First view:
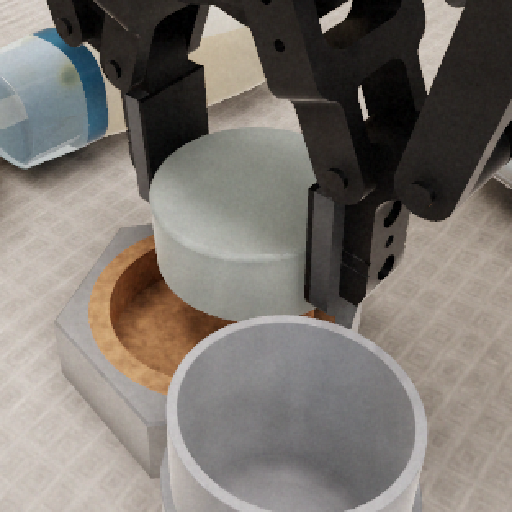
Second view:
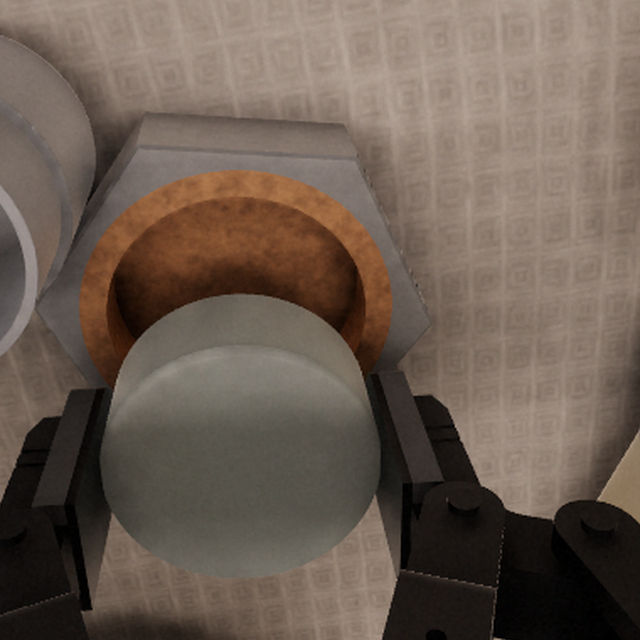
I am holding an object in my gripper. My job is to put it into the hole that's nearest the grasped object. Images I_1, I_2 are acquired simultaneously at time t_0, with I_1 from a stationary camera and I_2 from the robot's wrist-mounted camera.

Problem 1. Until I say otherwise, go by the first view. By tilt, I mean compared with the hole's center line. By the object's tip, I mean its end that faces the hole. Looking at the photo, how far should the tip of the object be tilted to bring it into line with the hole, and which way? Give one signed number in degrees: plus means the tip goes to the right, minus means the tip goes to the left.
-2°

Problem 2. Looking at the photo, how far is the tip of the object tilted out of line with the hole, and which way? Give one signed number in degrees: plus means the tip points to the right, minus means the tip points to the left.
2°

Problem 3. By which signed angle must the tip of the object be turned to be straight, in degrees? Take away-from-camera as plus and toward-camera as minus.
-3°

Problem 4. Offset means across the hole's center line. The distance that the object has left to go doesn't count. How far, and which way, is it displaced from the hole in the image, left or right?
11 mm right

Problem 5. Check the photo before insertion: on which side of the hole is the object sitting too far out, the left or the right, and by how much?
The right, 11 mm

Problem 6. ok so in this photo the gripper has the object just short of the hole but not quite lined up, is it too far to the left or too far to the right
too far to the right

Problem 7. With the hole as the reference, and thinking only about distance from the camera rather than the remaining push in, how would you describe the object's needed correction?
Closer to the camera
